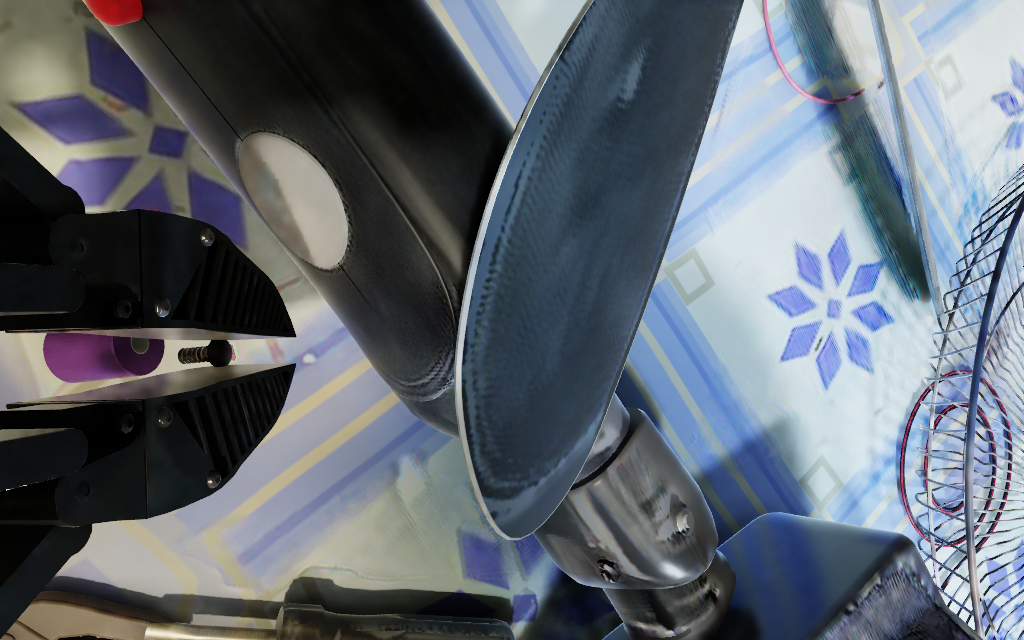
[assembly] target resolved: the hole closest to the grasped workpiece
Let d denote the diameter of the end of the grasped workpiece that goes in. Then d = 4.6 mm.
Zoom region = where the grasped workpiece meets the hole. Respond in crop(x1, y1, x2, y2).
crop(120, 290, 260, 430)
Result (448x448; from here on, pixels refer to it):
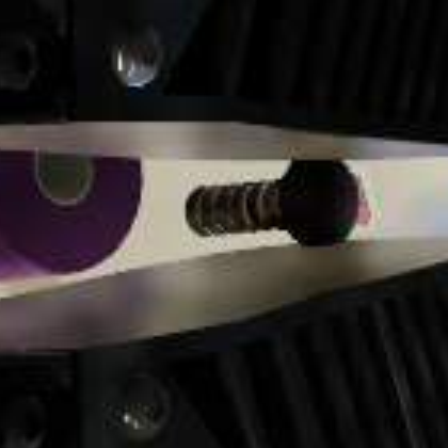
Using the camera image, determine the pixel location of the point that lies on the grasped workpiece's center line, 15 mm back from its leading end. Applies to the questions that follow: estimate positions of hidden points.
(328, 199)
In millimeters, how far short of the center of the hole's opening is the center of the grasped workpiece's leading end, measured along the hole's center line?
12 mm
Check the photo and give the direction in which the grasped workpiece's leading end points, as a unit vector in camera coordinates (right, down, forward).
[-0.96, 0.09, 0.28]
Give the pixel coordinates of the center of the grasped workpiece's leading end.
(186, 213)
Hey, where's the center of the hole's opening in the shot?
(64, 167)
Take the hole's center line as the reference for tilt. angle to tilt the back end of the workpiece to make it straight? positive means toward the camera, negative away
-3°
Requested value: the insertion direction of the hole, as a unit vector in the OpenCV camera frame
[-0.97, 0.11, 0.22]
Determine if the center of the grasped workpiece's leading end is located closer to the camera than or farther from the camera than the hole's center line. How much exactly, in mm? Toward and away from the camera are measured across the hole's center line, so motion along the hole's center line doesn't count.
0 mm
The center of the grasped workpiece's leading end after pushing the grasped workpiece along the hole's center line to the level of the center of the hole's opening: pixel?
(68, 226)
